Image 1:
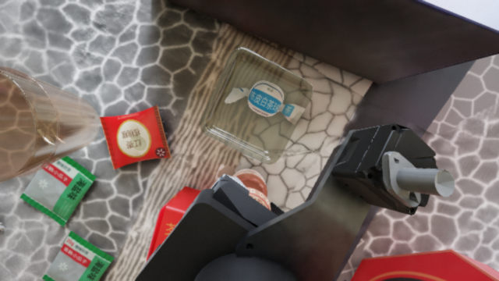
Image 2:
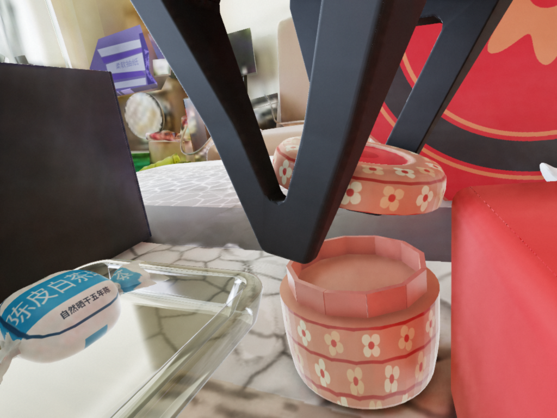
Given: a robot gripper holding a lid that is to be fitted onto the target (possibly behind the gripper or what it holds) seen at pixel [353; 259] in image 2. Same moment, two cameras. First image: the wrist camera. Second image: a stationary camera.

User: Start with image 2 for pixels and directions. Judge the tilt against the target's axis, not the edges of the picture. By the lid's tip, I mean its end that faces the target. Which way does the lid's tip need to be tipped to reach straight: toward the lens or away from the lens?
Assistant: Toward the lens, by 3°.

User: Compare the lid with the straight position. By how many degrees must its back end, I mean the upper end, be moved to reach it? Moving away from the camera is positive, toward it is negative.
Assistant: +3°

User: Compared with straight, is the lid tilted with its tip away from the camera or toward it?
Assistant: It's tilted with its tip away from the camera.

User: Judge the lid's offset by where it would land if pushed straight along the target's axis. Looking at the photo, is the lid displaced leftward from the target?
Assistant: No

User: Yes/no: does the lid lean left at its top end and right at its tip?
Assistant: no
